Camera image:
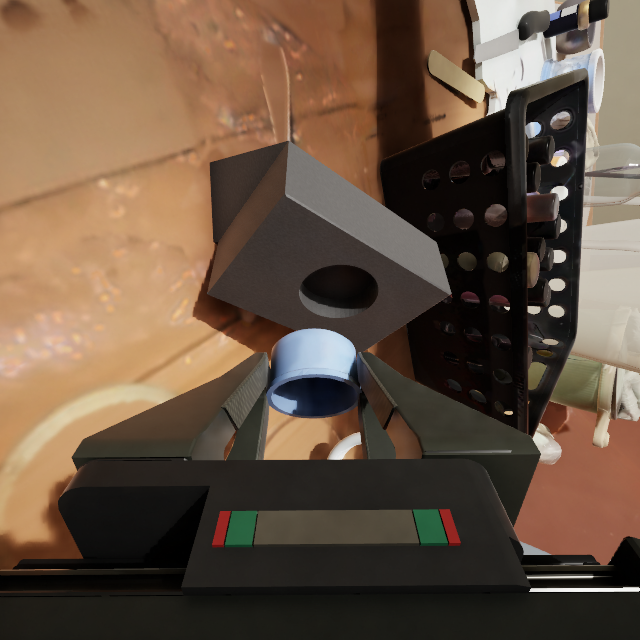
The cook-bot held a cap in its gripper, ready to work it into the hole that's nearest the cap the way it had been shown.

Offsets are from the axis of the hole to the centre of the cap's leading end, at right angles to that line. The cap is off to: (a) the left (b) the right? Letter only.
a
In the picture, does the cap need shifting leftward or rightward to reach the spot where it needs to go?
It needs shifting rightward.
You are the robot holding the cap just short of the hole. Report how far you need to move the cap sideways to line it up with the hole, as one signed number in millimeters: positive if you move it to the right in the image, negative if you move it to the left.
+11.1 mm
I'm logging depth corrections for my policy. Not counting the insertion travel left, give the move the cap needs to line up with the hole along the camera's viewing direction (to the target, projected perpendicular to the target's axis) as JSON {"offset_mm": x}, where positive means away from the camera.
{"offset_mm": 4.7}
